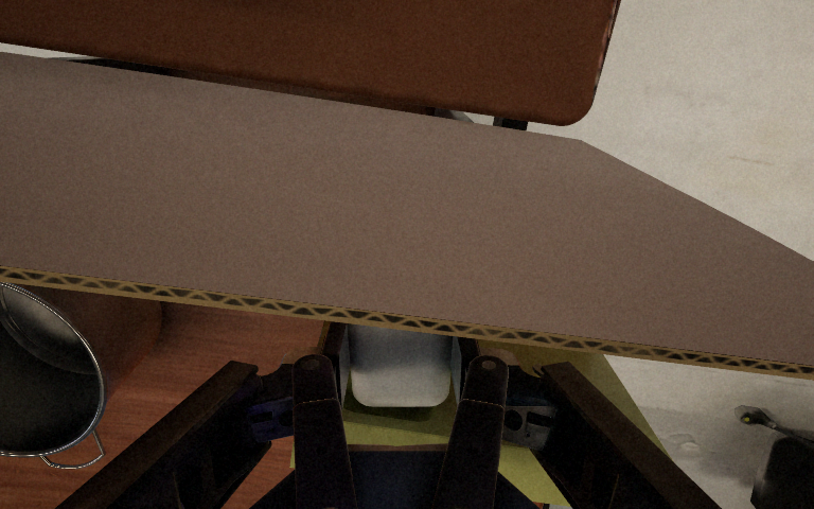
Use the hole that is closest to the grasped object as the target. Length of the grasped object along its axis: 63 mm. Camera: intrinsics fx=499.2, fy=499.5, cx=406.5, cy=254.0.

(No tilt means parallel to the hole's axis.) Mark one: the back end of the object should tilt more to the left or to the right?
right
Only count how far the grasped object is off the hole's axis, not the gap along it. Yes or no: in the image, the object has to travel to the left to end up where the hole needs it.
Yes
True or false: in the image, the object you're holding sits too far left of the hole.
False
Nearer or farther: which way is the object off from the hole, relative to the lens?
Nearer
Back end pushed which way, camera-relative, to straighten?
Away from the camera.
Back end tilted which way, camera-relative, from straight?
Toward the camera.
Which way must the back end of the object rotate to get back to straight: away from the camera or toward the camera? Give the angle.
Away from the camera, 14°
